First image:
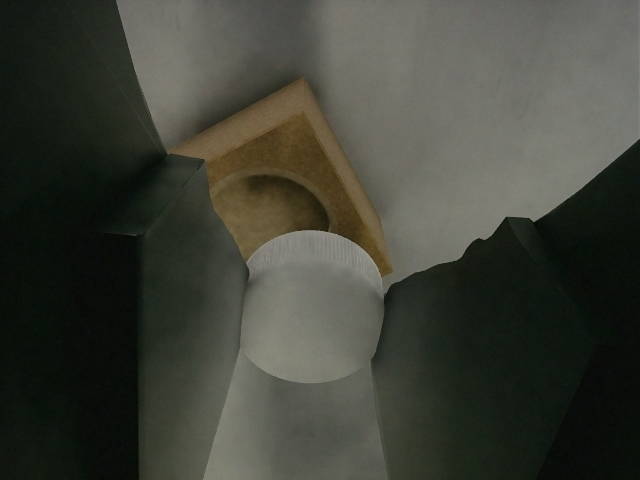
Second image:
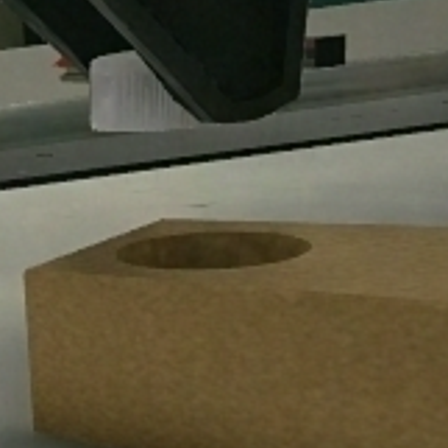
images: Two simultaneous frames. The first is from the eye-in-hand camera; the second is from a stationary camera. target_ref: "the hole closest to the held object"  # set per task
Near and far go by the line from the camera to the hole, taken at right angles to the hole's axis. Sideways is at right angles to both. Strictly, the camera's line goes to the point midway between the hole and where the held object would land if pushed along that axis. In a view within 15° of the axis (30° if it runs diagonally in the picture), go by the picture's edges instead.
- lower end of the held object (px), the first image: (310, 292)
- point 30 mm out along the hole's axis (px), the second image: (206, 55)
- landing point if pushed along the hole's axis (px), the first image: (310, 241)
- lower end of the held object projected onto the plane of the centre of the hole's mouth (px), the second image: (183, 239)
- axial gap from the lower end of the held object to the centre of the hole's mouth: 20.1 mm
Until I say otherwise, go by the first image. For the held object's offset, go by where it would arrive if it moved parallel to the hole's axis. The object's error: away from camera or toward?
Away from the camera.
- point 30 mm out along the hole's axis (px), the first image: (255, 316)
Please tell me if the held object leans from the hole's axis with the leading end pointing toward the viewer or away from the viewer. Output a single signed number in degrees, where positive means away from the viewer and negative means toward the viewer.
0
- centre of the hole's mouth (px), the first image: (266, 233)
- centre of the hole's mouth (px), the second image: (209, 249)
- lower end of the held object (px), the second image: (180, 119)
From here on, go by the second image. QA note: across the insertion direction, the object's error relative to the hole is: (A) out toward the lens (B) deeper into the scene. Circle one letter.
B
